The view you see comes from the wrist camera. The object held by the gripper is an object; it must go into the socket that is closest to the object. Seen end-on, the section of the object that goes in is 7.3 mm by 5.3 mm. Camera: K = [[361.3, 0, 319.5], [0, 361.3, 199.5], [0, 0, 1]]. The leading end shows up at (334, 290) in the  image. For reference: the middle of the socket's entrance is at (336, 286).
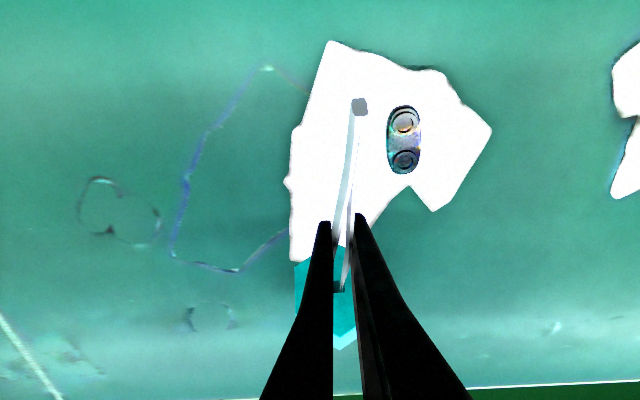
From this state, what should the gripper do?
Swing the object's tail end 2.6° left, pivoting on its leading end. Move the object 0.9 mm right and 5.0 mm toward the top of the picture. Then push it straight in.
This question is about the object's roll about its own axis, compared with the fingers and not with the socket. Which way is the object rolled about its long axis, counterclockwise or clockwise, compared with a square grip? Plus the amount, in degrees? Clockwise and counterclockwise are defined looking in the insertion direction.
1.3° counterclockwise
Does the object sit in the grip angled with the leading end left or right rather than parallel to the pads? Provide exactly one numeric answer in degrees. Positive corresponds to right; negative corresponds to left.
-0.7
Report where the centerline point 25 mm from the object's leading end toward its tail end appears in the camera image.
(337, 272)
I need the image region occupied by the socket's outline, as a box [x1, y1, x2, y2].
[327, 280, 345, 293]
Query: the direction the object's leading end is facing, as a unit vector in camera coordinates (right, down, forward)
[0.00, 0.49, 0.87]
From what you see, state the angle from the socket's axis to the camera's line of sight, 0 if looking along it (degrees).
15.4
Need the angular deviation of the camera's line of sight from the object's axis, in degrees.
15.2
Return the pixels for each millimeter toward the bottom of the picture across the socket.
2.1
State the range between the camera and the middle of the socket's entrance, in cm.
17.9 cm
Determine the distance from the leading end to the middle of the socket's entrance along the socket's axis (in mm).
12.5
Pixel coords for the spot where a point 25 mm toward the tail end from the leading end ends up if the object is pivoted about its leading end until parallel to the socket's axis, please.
(334, 273)
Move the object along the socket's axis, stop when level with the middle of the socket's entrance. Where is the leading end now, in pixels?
(334, 297)
